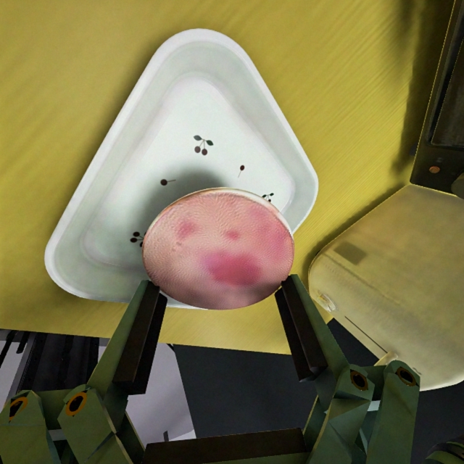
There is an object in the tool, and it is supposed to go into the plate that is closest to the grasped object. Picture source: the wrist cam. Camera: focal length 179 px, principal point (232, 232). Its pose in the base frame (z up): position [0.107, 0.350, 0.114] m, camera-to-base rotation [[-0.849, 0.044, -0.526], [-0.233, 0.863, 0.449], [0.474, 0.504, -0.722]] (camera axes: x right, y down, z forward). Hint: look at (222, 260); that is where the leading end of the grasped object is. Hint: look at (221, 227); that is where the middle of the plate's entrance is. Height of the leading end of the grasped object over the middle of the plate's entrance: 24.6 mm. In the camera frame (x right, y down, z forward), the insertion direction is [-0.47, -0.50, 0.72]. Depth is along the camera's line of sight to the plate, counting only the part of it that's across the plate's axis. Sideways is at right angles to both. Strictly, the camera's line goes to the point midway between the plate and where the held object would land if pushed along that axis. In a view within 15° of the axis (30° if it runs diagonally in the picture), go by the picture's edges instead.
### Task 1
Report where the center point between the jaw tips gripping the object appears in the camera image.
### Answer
(221, 272)
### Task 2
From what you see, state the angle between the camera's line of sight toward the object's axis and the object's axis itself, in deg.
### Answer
41
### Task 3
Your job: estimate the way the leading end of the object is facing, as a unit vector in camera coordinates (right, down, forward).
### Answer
[-0.07, -0.53, 0.85]
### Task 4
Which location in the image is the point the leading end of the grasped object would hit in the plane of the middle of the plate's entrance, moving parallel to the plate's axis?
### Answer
(206, 238)
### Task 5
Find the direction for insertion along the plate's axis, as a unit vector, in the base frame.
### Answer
[0.00, 0.00, -1.00]
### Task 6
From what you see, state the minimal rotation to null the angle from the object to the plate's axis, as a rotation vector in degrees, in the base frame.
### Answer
[4, -24, 0]
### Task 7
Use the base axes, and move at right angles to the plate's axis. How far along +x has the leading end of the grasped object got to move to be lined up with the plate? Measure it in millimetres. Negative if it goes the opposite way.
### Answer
-9.9
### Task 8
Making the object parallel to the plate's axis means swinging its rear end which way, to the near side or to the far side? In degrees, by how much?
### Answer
15° to the far side
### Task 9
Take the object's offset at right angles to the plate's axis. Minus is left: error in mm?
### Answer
-12.7 mm
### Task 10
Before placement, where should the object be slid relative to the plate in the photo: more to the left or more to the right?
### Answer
It should be slid more to the right.
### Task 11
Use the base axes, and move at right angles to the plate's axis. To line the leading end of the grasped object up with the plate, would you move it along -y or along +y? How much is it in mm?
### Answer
8.0 mm -y
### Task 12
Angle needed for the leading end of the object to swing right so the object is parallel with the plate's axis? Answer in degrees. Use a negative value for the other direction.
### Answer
-20
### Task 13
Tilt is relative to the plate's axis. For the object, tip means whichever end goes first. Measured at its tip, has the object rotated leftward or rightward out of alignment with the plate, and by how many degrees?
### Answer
Rightward, 20°
